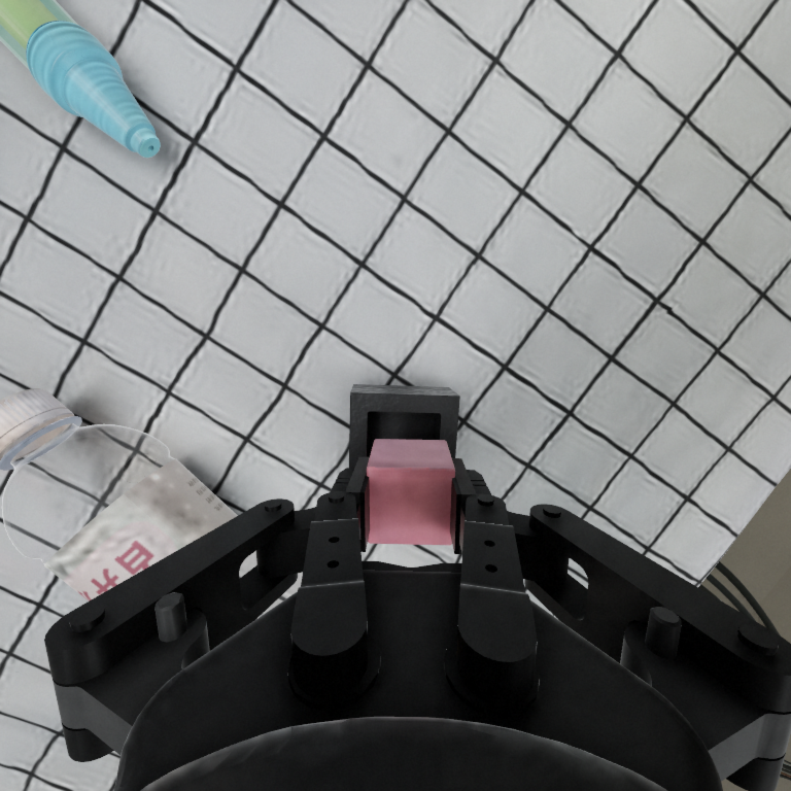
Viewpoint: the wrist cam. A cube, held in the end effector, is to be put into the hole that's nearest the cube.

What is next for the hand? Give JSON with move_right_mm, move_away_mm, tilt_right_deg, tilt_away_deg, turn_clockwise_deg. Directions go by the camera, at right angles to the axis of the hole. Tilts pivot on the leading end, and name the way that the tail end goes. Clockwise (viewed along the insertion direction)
{"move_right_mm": -0.4, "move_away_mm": -8.2, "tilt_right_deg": 5, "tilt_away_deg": -1, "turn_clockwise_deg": 2}

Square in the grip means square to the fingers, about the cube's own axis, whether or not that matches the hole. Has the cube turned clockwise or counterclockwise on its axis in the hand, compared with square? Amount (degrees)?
0°

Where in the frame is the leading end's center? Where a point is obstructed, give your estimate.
(409, 471)

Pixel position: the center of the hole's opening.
(402, 446)

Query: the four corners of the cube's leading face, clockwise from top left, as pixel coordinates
(374, 438), (446, 439), (444, 504), (374, 502)

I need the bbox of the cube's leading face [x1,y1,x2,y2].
[374, 438, 446, 504]

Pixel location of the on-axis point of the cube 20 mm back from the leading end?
(410, 491)

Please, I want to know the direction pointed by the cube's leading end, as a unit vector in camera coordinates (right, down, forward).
[0.03, -0.21, 0.98]

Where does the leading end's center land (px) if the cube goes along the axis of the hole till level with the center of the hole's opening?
(407, 462)

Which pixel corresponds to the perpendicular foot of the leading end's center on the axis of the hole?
(405, 455)

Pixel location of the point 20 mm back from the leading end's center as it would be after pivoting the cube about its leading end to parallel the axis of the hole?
(414, 490)
